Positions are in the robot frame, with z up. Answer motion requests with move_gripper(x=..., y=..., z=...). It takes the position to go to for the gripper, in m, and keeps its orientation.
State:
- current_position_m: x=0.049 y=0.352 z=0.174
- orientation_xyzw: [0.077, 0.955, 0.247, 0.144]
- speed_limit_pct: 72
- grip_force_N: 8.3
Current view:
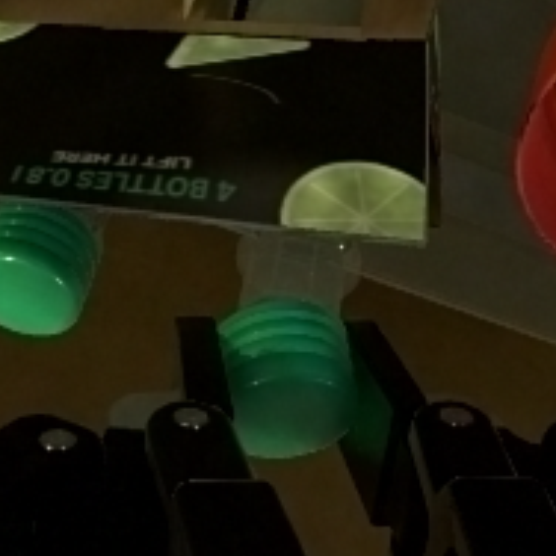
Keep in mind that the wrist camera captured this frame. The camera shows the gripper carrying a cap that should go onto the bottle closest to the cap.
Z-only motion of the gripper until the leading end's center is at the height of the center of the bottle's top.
move_gripper(x=0.049, y=0.352, z=0.165)
